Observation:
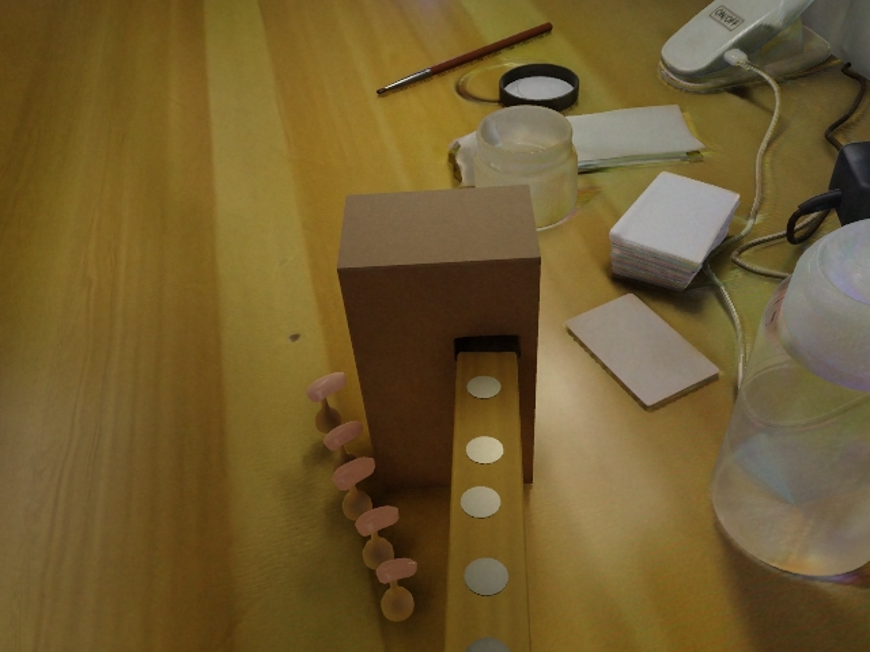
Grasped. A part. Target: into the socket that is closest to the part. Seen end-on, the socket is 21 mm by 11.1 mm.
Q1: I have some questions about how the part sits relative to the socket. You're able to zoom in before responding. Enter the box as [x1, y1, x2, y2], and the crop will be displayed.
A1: [340, 290, 680, 630]
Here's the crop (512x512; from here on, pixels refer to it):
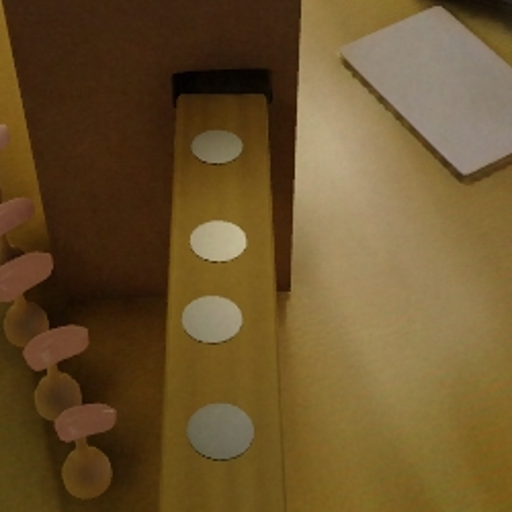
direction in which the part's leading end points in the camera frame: [0.05, -0.59, 0.80]
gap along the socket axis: 5.9 mm
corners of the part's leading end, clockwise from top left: x=176, y=92, x=266, y=92, x=265, y=122, x=178, y=122
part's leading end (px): x=221, y=107
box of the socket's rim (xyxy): [170, 66, 273, 109]
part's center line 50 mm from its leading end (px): x=221, y=292

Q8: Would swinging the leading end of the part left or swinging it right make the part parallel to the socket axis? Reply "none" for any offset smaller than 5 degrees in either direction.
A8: none

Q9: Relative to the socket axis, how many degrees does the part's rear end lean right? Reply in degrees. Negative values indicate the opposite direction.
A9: -2.8

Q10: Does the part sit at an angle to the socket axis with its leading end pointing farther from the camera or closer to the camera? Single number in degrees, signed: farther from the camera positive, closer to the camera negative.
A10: +8.1
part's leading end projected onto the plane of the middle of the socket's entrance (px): x=220, y=87

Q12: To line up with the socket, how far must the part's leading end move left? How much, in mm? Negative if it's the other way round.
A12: -0.4
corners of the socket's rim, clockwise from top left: x=170, y=72, x=273, y=66, x=272, y=104, x=172, y=109
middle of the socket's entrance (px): x=222, y=88
